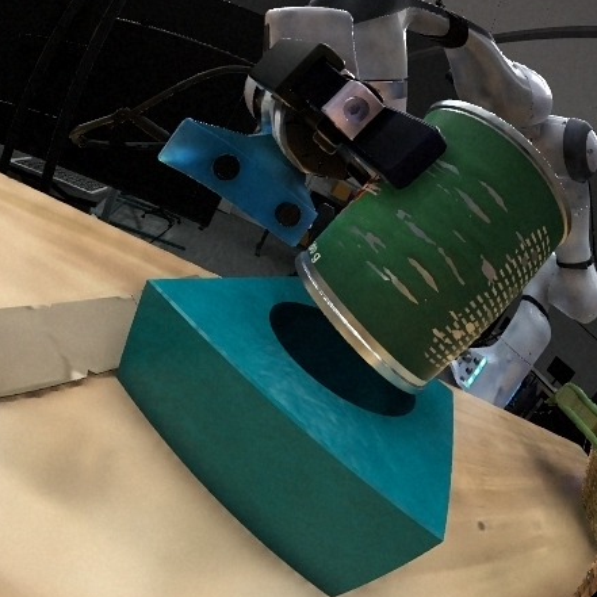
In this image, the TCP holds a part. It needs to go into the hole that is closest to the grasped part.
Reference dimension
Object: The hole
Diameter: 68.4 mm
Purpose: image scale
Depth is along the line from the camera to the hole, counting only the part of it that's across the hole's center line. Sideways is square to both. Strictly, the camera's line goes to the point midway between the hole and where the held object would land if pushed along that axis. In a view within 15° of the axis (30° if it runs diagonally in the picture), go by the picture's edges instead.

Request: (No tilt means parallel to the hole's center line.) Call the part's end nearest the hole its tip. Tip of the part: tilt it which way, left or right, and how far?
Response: 12.8° to the right
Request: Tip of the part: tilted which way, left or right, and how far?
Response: 12.8° to the left
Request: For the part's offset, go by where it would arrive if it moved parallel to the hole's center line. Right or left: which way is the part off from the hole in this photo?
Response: It's off to the left.
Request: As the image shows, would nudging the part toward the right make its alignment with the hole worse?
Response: No
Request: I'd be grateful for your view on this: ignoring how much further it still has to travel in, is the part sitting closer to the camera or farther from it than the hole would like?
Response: closer
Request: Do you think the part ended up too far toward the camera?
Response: Yes
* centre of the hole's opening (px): [347, 352]
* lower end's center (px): [361, 321]
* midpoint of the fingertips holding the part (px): [475, 242]
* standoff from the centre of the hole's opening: 14 mm
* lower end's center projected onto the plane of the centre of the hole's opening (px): [341, 351]
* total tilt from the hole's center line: 13.1 degrees
